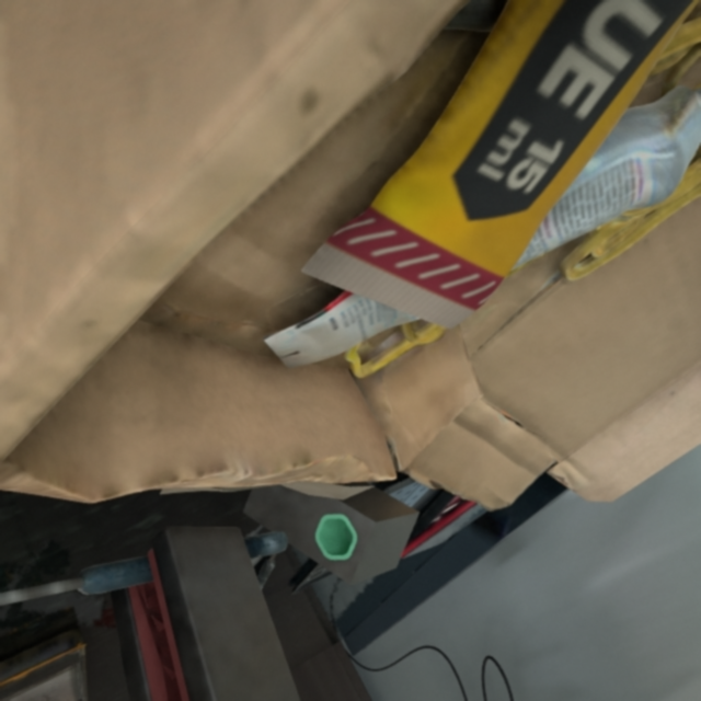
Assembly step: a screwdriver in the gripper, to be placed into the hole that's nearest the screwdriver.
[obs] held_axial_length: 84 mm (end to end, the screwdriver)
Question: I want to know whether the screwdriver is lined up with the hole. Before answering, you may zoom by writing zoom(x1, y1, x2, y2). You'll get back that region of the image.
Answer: zoom(200, 470, 380, 650)
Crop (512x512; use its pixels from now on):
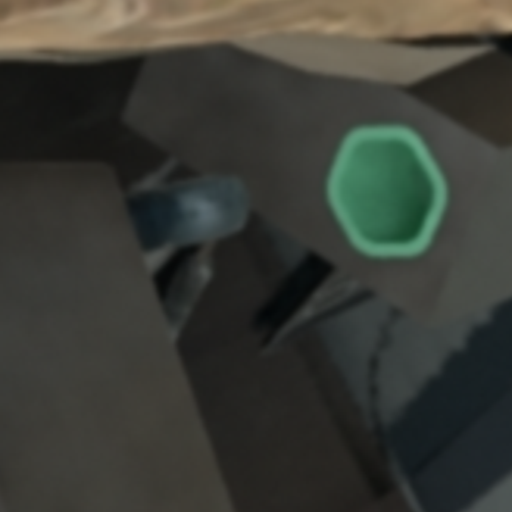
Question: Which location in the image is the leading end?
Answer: (236, 202)
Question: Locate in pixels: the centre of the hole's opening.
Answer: (385, 190)
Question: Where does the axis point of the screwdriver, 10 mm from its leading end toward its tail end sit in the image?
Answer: (151, 219)
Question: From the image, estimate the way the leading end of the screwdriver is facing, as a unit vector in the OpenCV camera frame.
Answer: [0.58, 0.10, 0.81]
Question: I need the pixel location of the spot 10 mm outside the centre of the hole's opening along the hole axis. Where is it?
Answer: (332, 204)
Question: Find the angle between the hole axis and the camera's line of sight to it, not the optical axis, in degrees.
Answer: 31
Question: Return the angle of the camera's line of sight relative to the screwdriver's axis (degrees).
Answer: 42
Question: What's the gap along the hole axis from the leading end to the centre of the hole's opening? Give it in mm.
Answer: 31.6 mm
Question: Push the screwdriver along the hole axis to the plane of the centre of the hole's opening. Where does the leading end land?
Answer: (422, 160)
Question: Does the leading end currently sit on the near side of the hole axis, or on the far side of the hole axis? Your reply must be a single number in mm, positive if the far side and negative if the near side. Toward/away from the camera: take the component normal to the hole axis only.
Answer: -4.7
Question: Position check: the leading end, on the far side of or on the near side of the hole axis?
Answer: near side
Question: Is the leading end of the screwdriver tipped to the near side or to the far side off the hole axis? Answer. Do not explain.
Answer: near side
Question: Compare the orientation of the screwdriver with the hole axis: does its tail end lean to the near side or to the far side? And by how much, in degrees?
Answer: 6° to the far side
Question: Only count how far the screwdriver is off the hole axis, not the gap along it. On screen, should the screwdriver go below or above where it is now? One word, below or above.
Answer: below
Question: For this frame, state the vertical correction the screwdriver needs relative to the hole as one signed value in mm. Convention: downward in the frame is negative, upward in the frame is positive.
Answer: -2.0 mm
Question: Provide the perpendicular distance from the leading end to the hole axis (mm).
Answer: 5.1
